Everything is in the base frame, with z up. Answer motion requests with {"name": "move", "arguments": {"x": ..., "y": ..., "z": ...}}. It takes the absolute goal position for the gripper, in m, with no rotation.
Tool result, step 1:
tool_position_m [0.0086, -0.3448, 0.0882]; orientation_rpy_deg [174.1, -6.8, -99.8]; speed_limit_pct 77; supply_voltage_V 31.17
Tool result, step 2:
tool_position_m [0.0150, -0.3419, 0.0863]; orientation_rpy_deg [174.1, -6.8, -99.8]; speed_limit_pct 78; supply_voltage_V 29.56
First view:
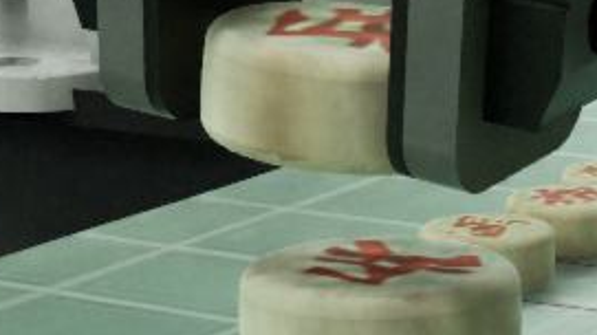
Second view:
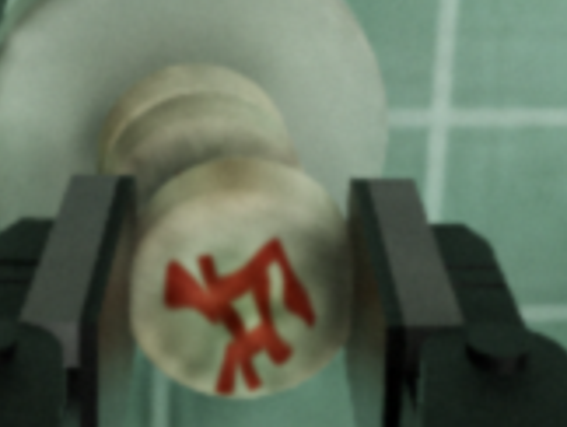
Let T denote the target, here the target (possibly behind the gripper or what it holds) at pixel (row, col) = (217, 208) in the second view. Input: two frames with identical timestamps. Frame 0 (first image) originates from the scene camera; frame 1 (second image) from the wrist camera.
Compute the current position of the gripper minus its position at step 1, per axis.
[0.0064, 0.0029, -0.0019]
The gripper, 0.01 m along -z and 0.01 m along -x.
{"name": "move", "arguments": {"x": 0.0050, "y": -0.3419, "z": 0.0763}}
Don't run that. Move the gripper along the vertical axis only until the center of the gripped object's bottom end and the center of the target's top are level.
{"name": "move", "arguments": {"x": 0.0150, "y": -0.3419, "z": 0.0750}}
